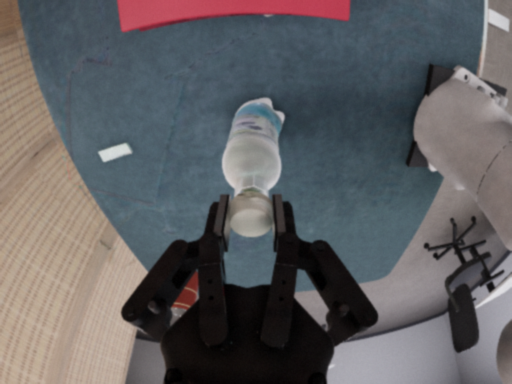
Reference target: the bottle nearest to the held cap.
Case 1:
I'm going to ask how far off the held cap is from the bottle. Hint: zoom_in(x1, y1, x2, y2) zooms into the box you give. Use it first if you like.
zoom_in(180, 150, 280, 250)
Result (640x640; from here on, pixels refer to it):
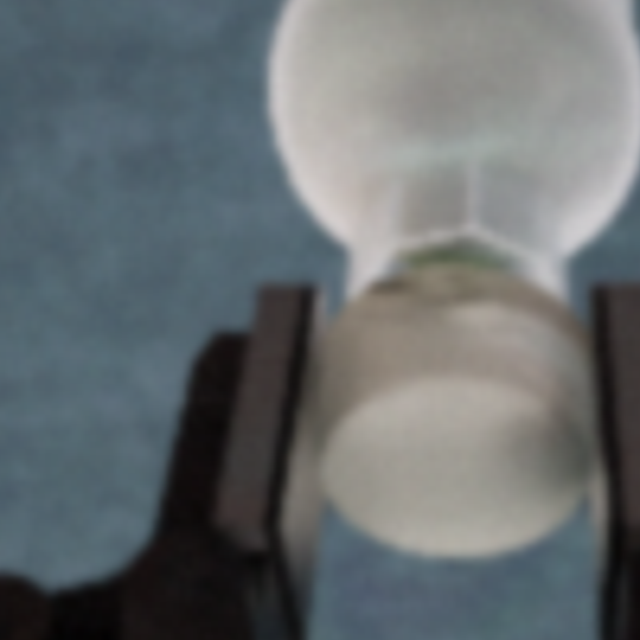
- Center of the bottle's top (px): [459, 309]
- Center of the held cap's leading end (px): [458, 365]
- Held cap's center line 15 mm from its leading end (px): [453, 463]
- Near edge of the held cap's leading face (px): [462, 264]
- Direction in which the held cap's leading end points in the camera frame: [0.02, -0.66, 0.75]
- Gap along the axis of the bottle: 7.6 mm
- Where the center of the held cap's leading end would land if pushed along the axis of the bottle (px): [459, 321]
